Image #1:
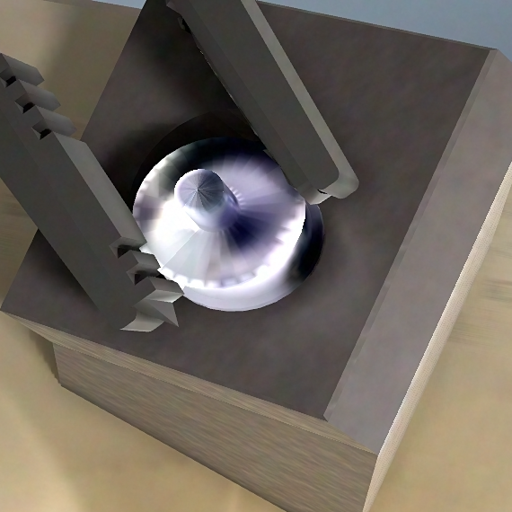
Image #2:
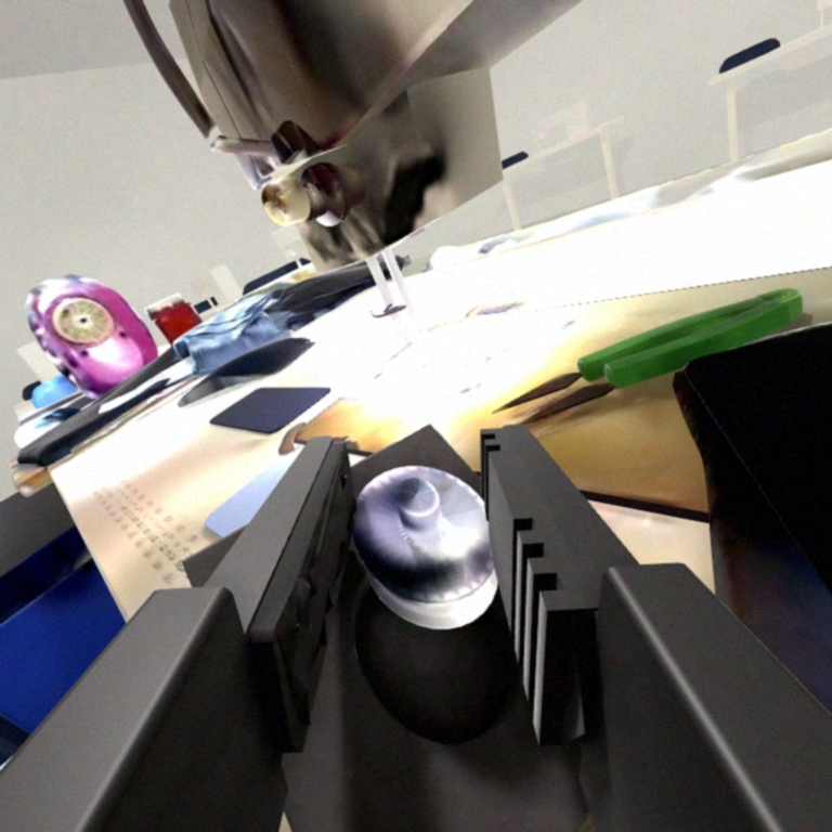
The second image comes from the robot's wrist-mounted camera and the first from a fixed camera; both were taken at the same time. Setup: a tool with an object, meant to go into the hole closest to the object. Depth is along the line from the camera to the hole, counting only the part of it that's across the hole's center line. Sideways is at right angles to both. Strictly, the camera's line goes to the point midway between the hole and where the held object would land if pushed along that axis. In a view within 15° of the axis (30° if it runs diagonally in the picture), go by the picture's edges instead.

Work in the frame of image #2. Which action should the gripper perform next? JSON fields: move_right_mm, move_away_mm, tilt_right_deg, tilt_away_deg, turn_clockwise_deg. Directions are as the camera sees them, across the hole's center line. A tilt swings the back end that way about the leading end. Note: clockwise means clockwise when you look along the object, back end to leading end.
{"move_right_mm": 5.3, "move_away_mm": -10.0, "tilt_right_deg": 10, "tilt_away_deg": -4, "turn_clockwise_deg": 0}
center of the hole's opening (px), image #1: [213, 192]
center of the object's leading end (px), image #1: [239, 236]
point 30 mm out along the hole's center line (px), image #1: [81, 94]
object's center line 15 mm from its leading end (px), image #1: [192, 190]
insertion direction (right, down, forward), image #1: [0.56, 0.35, 0.75]
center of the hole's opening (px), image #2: [437, 632]
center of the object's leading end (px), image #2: [428, 555]
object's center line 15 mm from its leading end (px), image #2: [423, 506]
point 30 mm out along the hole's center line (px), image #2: [468, 570]
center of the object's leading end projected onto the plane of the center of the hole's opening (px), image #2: [427, 561]
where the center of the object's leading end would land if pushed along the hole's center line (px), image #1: [249, 244]
